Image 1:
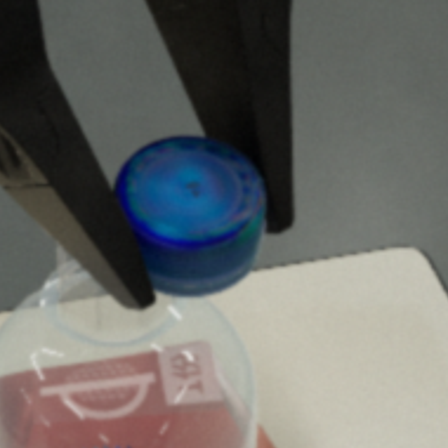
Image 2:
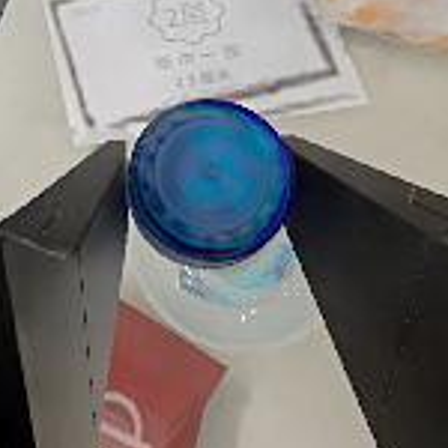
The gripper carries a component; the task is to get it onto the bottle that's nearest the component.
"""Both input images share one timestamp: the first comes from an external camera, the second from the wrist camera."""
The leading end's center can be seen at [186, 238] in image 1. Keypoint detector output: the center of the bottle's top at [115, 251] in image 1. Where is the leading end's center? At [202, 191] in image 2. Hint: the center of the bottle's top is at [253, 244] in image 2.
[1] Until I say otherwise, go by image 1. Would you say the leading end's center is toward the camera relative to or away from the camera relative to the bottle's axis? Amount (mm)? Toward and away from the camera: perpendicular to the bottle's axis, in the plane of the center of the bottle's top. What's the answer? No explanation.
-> Toward, 3.6 mm
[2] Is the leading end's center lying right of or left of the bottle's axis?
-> Right
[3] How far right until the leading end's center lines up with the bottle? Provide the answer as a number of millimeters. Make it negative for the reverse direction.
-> -15.4
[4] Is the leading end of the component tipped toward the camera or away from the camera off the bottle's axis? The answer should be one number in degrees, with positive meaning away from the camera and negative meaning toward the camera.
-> 14
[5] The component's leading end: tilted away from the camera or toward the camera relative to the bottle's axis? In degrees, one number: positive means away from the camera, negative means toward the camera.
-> 14
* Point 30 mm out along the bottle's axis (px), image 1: [112, 132]
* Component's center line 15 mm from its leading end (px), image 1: [189, 191]
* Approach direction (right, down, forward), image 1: [-0.01, 0.70, 0.72]
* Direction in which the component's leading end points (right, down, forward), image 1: [-0.04, 0.51, 0.86]
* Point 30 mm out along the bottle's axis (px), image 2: [273, 261]
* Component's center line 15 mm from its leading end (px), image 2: [212, 174]
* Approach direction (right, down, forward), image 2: [0.12, 0.13, 0.98]
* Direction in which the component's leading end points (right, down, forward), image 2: [0.01, 0.34, 0.94]
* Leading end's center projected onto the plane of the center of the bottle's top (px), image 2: [202, 192]
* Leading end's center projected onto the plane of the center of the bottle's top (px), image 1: [186, 260]
